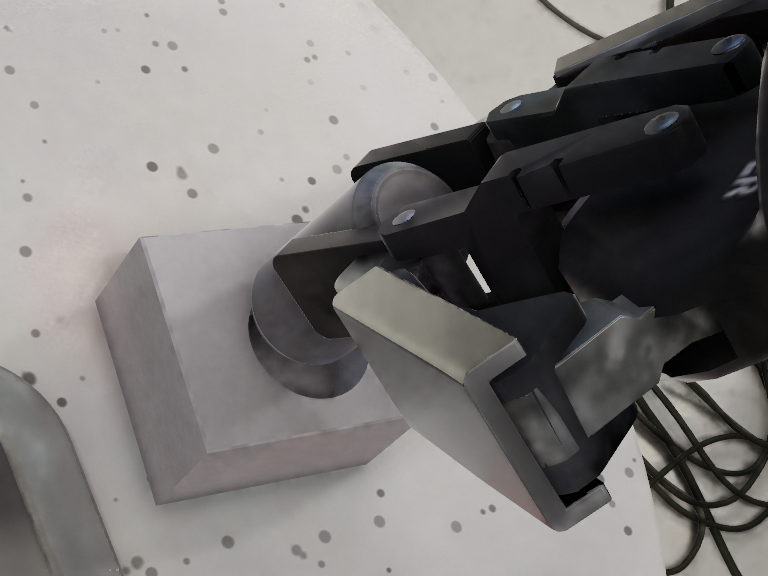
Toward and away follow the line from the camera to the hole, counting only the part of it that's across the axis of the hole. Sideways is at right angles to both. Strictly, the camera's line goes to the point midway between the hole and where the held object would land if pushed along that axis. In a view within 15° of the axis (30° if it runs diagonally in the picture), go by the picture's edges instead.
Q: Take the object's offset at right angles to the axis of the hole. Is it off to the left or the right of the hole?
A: left
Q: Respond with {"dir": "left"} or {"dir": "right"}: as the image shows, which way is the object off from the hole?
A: {"dir": "left"}
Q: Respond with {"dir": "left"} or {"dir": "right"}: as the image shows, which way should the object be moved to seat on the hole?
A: {"dir": "right"}
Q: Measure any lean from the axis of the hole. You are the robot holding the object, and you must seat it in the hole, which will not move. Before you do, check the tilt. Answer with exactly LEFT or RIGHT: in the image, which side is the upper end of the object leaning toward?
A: RIGHT
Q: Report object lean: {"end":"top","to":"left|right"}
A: {"end":"top","to":"right"}
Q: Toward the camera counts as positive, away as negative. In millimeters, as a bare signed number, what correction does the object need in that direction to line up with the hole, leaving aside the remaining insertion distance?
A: 1
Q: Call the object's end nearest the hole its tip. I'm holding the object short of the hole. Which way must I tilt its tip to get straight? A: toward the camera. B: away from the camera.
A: A
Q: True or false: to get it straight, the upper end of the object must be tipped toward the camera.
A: False
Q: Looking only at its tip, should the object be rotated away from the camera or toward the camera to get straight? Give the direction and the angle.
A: Toward the camera, 2°
